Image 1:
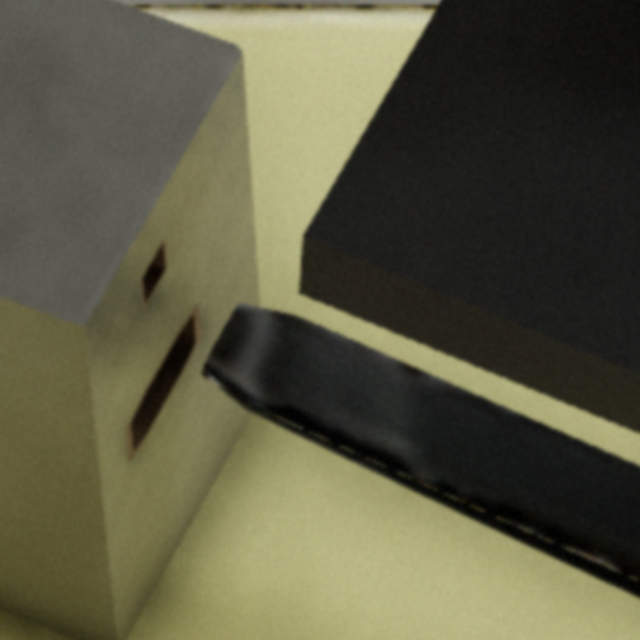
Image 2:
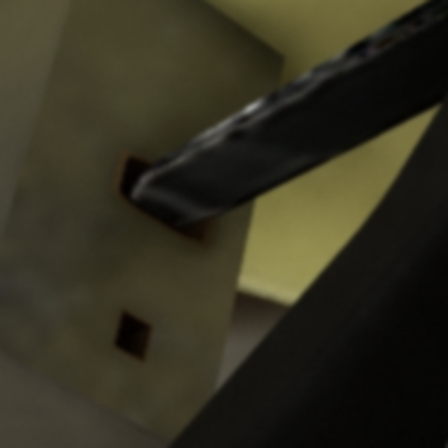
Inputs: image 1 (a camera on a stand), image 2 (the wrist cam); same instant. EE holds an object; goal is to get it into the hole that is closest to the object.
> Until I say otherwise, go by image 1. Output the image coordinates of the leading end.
(219, 338)

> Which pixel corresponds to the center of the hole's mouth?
(163, 382)

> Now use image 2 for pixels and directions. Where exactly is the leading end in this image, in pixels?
(156, 205)

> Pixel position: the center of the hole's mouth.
(165, 199)

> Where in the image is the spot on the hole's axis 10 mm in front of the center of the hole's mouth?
(244, 168)

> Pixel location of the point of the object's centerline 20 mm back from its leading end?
(326, 114)

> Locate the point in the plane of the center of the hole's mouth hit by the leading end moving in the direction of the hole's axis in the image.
(132, 215)

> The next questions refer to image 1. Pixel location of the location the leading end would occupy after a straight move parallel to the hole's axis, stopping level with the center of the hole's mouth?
(180, 324)

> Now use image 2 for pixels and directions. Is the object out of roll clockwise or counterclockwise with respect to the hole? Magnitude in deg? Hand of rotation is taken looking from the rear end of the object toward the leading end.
1° counterclockwise

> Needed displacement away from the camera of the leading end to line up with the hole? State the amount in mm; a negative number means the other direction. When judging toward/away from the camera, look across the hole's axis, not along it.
5

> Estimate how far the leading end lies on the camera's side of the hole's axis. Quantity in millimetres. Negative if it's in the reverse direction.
5

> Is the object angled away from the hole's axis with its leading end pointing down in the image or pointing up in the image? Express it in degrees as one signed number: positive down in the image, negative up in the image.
6

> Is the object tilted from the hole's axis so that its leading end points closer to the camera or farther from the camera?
Closer

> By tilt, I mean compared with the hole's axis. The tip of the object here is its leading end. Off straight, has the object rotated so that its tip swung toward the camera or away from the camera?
Toward the camera
